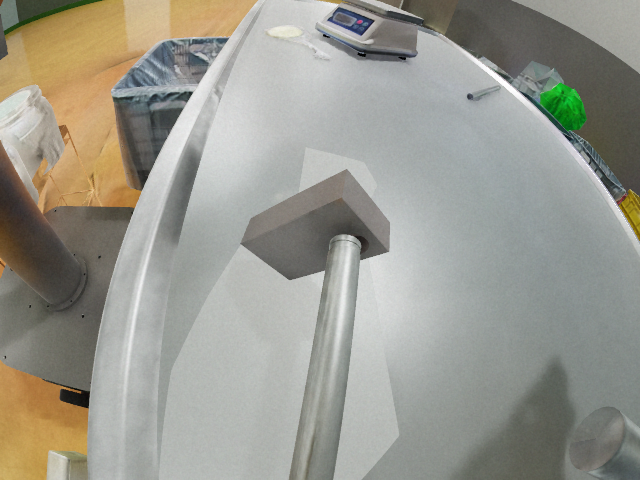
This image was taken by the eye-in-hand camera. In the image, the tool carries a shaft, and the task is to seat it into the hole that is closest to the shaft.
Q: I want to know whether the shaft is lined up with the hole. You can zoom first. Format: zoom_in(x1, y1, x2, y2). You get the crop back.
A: zoom_in(250, 180, 430, 360)
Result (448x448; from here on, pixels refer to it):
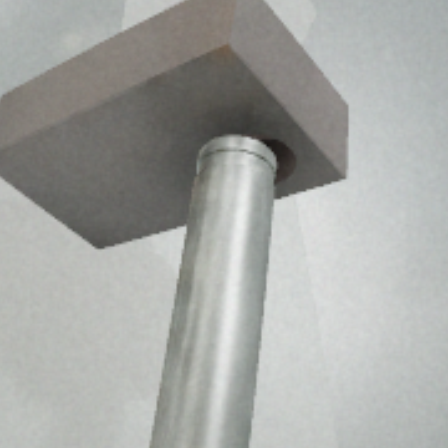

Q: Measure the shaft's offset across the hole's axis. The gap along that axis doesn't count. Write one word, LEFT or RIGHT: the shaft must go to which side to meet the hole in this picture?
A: RIGHT

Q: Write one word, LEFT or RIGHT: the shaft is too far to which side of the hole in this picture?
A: LEFT

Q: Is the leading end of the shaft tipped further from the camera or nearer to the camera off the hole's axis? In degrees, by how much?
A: 0°

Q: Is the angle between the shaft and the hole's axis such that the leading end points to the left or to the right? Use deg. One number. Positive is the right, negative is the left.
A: -1

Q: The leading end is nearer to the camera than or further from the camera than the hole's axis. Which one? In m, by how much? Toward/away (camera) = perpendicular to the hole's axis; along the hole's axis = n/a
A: nearer, 0.010 m

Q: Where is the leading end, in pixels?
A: (237, 158)

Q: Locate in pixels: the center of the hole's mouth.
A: (255, 160)

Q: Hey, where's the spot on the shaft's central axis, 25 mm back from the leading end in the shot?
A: (227, 245)

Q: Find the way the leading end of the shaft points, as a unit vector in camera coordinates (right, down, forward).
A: [0.15, -0.78, 0.61]

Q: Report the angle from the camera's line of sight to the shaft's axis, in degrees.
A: 52°

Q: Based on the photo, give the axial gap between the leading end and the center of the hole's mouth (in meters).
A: 0.007 m

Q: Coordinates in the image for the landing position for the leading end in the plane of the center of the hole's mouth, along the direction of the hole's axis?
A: (241, 135)

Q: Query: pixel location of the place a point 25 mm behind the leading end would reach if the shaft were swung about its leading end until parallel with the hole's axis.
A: (225, 245)

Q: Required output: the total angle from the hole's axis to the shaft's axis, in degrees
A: 1°
